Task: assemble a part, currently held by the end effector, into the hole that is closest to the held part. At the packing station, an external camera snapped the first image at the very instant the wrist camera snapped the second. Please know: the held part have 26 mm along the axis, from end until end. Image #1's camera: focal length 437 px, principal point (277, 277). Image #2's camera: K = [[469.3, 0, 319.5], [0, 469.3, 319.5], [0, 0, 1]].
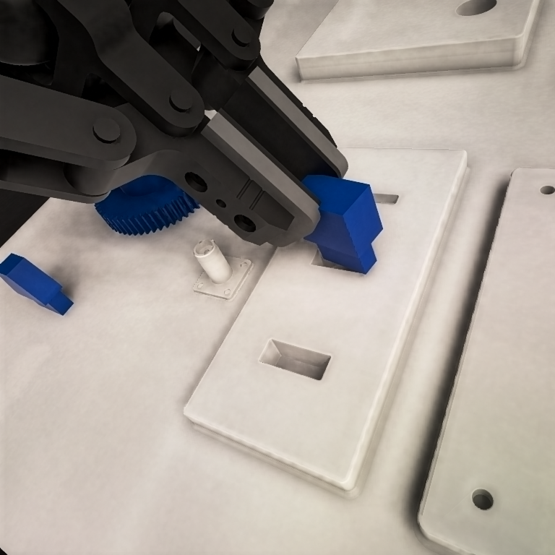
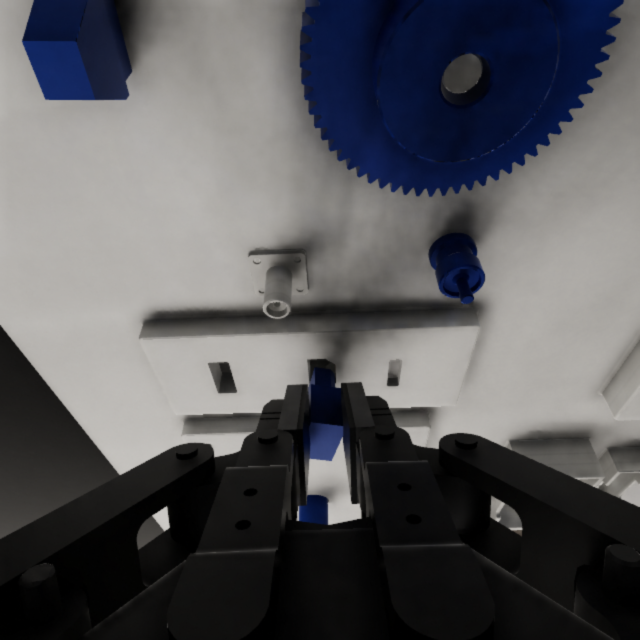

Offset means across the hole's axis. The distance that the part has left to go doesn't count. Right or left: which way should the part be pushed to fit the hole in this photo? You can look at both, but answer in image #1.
It should be pushed to the left.

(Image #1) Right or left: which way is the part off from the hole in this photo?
It's off to the right.

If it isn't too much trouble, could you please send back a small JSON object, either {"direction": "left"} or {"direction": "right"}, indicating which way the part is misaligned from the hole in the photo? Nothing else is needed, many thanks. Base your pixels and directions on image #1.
{"direction": "right"}

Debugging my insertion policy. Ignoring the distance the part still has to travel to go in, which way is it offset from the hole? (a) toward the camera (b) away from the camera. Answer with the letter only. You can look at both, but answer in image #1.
a

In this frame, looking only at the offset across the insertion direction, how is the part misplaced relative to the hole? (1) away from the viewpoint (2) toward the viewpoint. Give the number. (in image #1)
2

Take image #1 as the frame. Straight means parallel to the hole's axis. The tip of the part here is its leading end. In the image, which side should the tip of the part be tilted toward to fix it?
Left

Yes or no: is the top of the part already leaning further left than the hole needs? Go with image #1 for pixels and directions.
yes

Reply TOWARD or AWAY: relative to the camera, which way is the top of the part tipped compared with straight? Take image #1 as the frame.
AWAY

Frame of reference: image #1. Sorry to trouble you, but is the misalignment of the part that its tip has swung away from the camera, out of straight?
No

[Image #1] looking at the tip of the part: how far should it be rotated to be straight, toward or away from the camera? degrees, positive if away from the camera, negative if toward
+3°
